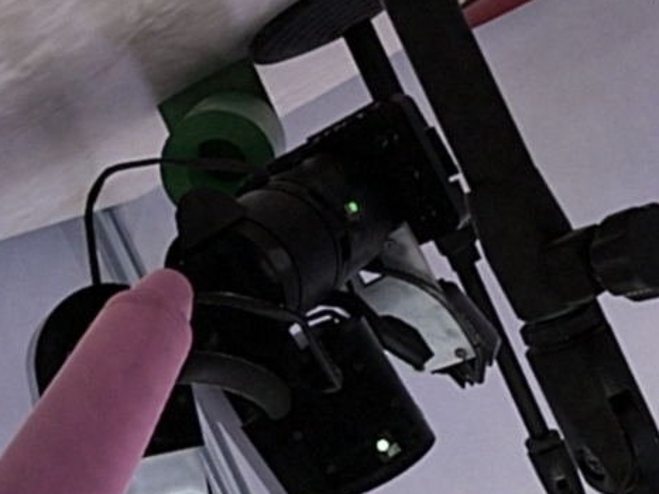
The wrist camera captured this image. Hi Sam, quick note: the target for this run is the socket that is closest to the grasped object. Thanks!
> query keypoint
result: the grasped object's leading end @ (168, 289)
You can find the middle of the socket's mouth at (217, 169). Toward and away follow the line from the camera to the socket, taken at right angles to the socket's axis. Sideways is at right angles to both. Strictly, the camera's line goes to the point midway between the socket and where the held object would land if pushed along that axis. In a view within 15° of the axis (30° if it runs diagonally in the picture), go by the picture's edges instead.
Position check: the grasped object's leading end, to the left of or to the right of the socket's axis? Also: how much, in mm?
right, 8.2 mm
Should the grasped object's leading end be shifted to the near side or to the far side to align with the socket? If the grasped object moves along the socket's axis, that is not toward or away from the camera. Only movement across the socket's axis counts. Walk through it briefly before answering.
Leading end at (168, 289), socket at (217, 169)
Gap along the axis ≈ 210.2 mm
Pushed straight in, it lands at (246, 151)
Its miss has a component of 30.6 px to the near side
Scale that way ≈ 1.86 px/mm
Offset = 30.6 / 1.86 = 16.5 mm
=> far side
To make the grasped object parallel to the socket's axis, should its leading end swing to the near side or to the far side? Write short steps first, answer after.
If it were straight, the grasped object would be seen about 23° from end-on
It's seen about 33° from end-on
Its rear end leans 33 - 23 = 10° to the far side, so its leading end points to the near side
=> far side
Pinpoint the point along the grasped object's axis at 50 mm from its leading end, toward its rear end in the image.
(123, 372)
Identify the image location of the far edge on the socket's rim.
(202, 195)
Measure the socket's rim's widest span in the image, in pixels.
62 px
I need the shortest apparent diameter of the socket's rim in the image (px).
60 px
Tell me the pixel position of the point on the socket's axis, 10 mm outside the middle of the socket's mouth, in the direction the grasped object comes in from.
(214, 174)
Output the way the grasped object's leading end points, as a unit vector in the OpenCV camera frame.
[0.27, -0.52, 0.82]
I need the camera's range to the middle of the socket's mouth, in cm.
52.5 cm
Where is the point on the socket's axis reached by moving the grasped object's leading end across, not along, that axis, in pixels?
(124, 315)
